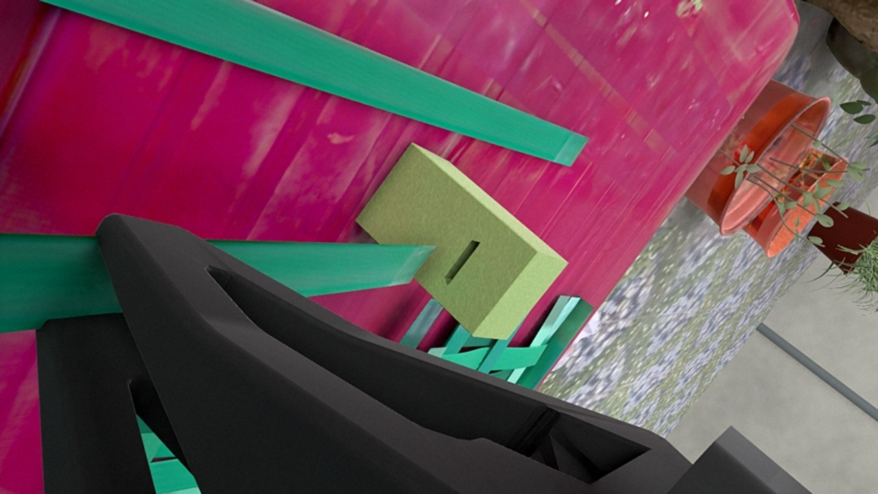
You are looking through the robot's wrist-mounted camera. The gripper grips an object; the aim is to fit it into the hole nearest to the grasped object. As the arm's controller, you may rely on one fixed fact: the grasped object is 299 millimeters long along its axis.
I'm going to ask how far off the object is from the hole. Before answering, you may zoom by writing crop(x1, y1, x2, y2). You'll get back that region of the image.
crop(280, 150, 510, 380)
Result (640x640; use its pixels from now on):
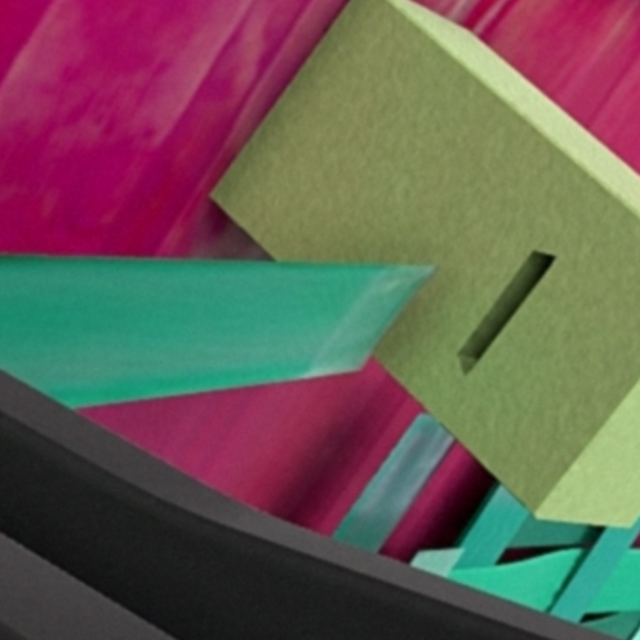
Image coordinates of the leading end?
(398, 317)
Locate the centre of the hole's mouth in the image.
(502, 309)
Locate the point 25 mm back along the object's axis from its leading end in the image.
(326, 319)
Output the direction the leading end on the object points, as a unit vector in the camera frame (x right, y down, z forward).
[0.28, 0.01, 0.96]
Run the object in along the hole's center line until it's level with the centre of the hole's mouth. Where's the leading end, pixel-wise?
(409, 319)
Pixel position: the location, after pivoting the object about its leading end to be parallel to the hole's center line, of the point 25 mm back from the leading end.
(281, 287)
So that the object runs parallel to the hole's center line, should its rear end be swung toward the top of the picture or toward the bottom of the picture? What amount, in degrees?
up, 4.7°
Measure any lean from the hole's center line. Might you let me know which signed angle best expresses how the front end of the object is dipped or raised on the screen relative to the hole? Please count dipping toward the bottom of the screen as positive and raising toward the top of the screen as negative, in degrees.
-4.7°
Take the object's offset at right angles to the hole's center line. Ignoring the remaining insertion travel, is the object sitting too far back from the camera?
Yes.
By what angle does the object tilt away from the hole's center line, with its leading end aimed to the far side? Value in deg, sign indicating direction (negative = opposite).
+13.8
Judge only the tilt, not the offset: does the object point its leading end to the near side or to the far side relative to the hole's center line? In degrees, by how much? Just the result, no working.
far side, 13.8°
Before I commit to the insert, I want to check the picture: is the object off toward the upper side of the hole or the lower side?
It's off toward the lower side in the picture.
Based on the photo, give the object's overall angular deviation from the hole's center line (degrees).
14.6°
